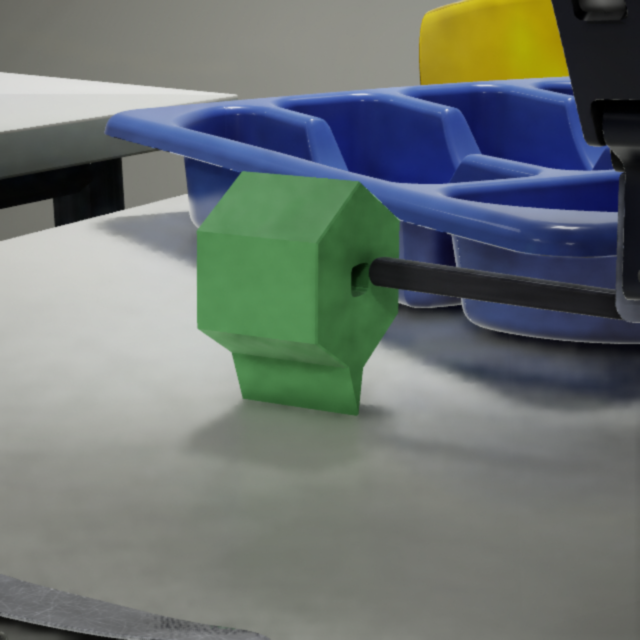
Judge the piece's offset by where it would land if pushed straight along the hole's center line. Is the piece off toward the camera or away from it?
away
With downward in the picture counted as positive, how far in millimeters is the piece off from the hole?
-3 mm
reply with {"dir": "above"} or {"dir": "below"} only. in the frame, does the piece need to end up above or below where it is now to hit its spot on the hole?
{"dir": "below"}
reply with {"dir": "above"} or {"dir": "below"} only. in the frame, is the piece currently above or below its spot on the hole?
{"dir": "above"}
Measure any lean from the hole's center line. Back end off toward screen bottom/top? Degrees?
Toward screen bottom, 2°
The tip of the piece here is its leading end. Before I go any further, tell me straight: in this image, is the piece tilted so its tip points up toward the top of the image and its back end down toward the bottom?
Yes
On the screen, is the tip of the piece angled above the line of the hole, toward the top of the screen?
Yes
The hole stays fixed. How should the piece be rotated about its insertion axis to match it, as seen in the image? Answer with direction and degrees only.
counterclockwise 6 degrees
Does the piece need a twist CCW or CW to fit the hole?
It needs a 6° twist CCW.
